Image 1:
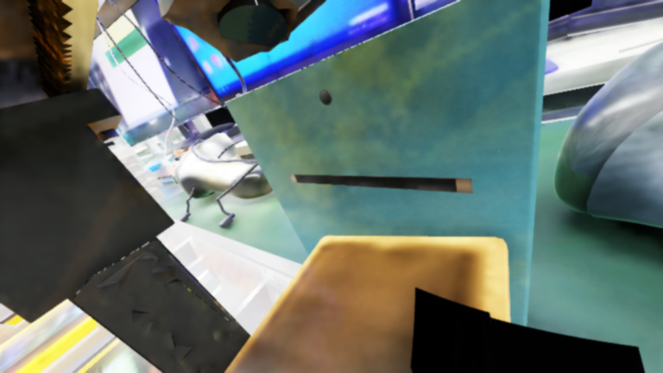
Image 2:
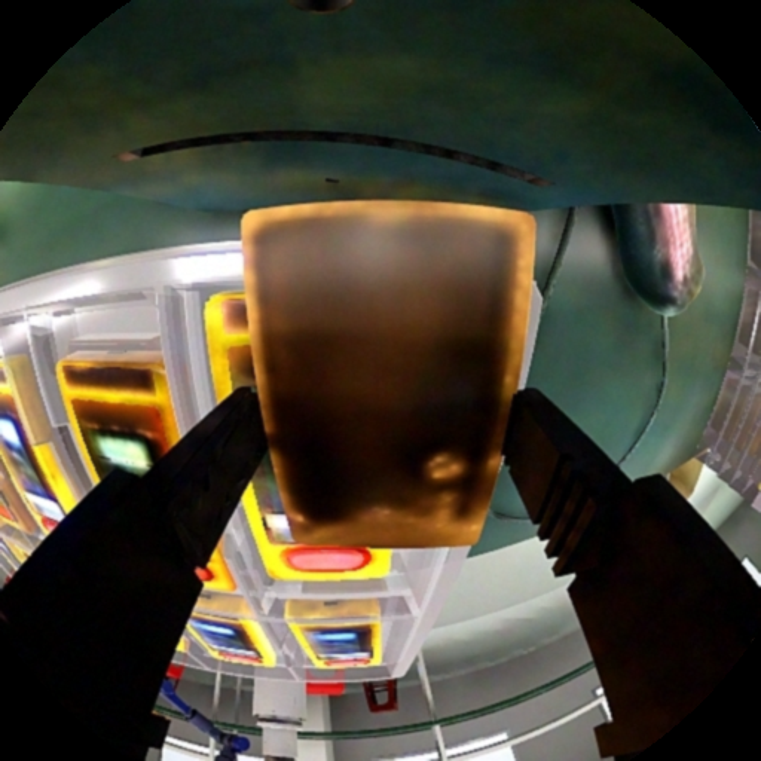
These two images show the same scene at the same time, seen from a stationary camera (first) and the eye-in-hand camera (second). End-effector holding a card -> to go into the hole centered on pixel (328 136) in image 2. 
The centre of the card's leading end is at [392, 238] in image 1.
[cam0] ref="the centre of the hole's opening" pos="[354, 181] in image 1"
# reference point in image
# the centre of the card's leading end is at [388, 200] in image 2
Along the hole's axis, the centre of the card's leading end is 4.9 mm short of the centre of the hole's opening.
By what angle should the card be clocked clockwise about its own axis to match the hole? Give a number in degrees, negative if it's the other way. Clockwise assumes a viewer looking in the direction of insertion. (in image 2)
9

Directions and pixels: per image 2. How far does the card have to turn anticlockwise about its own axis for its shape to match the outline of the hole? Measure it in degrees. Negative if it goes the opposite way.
-9

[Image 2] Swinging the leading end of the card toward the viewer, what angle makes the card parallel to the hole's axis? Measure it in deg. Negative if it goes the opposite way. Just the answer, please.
0

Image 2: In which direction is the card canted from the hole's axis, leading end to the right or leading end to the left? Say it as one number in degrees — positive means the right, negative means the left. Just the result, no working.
-6

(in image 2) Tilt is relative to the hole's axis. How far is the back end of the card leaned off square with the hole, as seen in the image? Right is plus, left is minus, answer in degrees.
6°

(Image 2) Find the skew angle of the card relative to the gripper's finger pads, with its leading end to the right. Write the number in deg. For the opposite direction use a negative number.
0

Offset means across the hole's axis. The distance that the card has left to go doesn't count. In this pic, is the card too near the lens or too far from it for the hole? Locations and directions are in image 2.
Too far

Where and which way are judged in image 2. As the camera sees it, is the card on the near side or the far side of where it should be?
the far side
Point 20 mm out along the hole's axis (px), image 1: [314, 223]
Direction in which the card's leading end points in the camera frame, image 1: [0.49, -0.56, 0.67]
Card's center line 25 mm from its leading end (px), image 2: [387, 335]
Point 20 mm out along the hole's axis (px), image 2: [313, 288]
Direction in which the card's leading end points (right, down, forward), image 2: [0.00, -0.92, -0.39]
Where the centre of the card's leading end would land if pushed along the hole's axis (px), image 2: [391, 175]
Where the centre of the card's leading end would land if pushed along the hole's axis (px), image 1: [398, 227]
